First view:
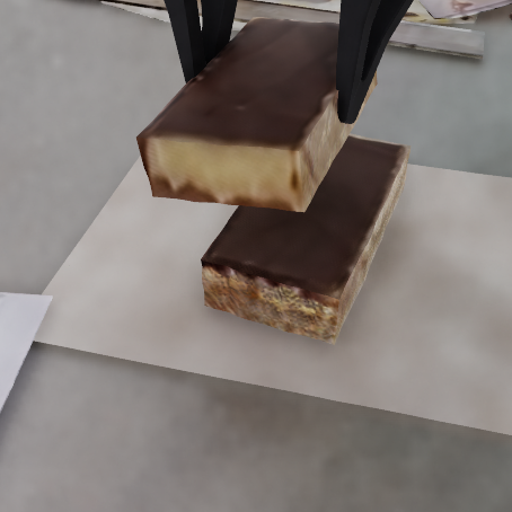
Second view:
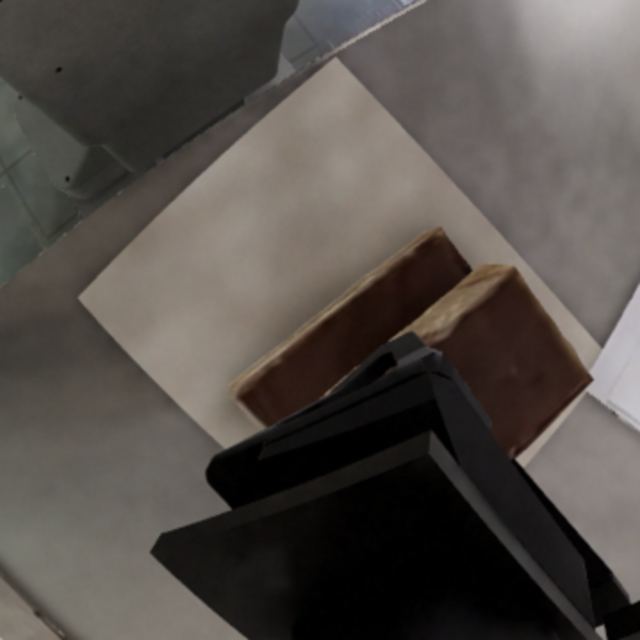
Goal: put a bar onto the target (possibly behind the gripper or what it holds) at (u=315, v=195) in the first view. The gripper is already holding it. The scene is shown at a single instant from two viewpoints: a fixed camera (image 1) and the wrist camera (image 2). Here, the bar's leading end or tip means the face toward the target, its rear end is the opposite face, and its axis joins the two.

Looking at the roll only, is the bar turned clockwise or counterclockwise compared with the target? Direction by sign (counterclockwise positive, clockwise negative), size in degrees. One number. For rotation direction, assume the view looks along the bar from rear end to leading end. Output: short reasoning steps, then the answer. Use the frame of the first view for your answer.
Across its leading end, its midline runs from (209,126) to (346,141)
Matched to the target, that would run from (209,126) to (346,140)
So it's rolled about 0°
Answer: 0
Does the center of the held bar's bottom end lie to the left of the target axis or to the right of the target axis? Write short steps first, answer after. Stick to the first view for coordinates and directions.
Leading end at (275,133), target at (315,195)
Gap along the axis ≈ 26.7 mm
Pushed straight on, it lands at (274,191)
Its miss has a component of 40.5 px left
Scale that way ≈ 2.42 px/mm
Offset = 40.5 / 2.42 = 16.7 mm
Answer: Left
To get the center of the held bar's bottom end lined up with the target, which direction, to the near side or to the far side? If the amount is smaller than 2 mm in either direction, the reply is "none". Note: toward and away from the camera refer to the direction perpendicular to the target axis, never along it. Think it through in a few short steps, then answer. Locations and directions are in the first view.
The first view: leading end at (275,133), target at (315,195)
The second view: leading end at (430,400), target at (378,363)
Let g be the gap along the axis, d the offset away from the first view's camera, and s the offset to the right in the first view
s ≈ -16.7 mm
In the first view it looks 22.4 mm out along the axis: 0.82 g + 0.56 d + 0.02 s = 22.4
In the second view it looks 1.0 mm across the axis (down is positive): 1.0 d + 0.02 s = 1.0
Solving: g = 26.8 mm, d = 1.3 mm
Answer: none
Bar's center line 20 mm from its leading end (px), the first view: (269,83)
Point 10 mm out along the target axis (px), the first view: (316,174)
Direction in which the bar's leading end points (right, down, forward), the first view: [0.11, 0.70, 0.71]
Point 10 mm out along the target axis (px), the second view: (384,367)
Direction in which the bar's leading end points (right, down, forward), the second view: [-0.37, 0.02, 0.93]
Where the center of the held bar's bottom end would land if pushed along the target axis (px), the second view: (410,387)
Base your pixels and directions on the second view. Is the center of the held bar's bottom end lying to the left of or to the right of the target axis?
Right
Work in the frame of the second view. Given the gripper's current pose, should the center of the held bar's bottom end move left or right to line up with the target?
Left
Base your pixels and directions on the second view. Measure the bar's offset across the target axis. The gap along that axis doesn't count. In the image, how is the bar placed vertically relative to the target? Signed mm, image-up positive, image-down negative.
-10.4 mm
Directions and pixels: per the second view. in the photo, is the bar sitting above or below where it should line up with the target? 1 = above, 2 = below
2
